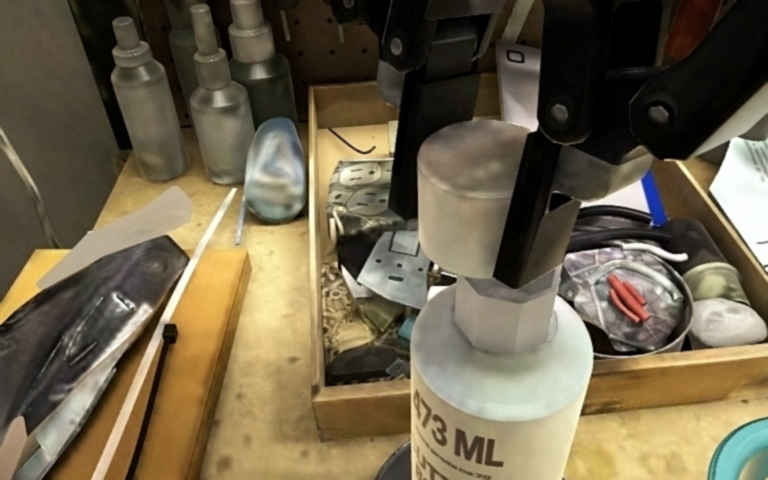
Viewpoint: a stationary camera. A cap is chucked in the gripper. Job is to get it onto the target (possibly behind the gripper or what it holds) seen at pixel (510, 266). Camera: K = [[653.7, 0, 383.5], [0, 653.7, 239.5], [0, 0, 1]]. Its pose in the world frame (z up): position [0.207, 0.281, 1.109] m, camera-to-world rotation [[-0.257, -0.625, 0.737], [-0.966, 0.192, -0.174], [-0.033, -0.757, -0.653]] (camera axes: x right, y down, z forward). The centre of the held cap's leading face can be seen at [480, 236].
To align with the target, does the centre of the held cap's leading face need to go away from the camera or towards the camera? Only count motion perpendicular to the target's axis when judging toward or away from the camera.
towards
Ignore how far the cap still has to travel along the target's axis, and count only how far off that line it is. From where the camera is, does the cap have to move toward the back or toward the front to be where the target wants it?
front
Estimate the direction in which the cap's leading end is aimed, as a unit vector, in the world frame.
[-0.01, -0.01, -1.00]
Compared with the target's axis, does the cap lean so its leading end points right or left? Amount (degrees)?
1° right
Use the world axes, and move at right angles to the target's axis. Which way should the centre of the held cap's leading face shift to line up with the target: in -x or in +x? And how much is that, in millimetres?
9 mm -x
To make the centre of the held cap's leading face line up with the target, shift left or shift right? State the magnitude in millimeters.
8 mm right
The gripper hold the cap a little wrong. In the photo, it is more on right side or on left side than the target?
Left side
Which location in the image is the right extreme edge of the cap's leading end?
[544, 242]
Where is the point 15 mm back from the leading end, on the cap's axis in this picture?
[483, 189]
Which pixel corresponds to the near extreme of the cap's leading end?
[475, 279]
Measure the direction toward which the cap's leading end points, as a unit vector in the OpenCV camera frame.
[0.05, 0.76, 0.65]
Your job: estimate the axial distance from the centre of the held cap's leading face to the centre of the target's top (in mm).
4
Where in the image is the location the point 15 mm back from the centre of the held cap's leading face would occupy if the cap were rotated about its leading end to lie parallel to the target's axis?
[484, 189]
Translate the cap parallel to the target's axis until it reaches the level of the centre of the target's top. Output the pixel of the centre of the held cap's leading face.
[479, 248]
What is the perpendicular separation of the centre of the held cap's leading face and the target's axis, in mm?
10
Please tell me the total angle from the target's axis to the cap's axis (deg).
1
